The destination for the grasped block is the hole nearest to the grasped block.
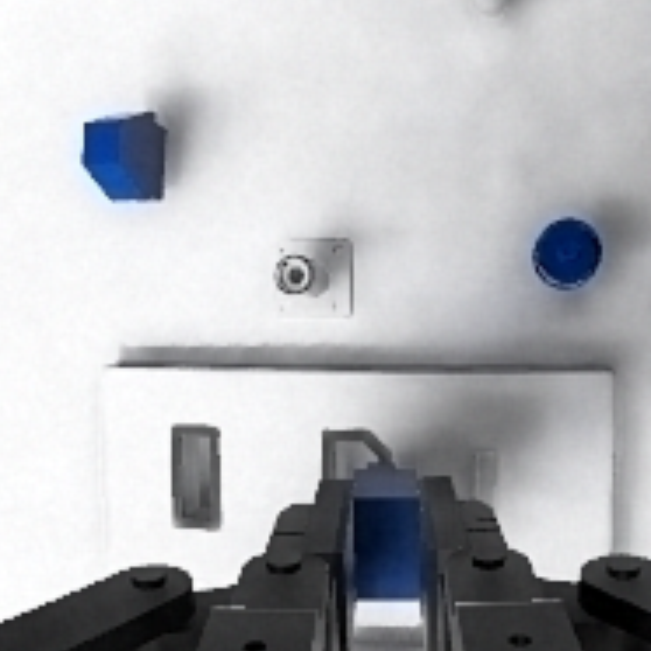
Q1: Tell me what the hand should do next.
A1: Tilt the grasped block's back end 10° left and 9° up in the image, pivoting on its leading end. Shift the grasped block 0.69 cm left and 0.25 cm up in the image. Then guide it straight in.
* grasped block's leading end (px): (385, 499)
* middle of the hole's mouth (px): (356, 484)
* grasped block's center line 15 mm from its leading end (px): (386, 527)
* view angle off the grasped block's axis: 21°
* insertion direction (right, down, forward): [0.17, 0.07, 0.98]
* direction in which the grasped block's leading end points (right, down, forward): [0.00, -0.09, 1.00]
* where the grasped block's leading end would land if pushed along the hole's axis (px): (387, 496)
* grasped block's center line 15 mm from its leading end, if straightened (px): (372, 515)
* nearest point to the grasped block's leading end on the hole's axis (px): (353, 486)
